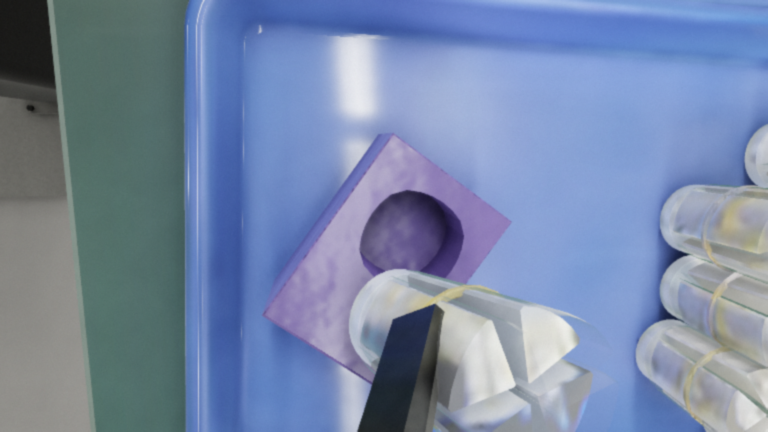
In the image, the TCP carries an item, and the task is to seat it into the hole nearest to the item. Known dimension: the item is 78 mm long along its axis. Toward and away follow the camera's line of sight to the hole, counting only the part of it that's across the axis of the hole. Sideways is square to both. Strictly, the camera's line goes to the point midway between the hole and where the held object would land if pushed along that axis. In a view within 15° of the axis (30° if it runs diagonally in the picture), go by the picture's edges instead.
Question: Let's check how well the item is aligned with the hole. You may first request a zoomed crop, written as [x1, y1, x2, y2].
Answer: [290, 2, 720, 432]
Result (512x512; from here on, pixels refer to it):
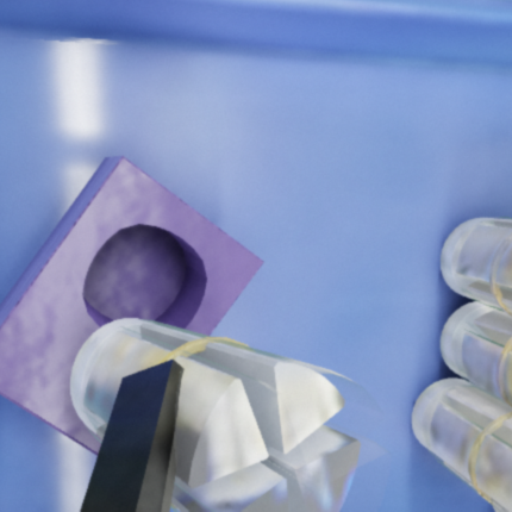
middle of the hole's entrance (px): (145,286)
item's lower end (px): (123,376)
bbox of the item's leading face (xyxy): [68, 317, 174, 435]
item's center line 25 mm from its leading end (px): (167,400)
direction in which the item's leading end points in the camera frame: [-0.45, -0.08, 0.89]
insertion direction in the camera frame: [-0.12, -0.15, 0.98]
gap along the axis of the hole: 21.8 mm
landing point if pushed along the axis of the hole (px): (115,354)

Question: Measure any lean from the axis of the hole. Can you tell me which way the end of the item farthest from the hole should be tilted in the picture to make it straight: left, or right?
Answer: Left

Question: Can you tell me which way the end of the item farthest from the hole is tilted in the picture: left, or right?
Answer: Right

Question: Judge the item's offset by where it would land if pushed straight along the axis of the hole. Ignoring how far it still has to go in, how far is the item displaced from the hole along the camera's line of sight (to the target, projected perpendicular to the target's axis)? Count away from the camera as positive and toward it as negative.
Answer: +15.2 mm

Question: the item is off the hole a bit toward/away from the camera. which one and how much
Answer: away, 15.2 mm
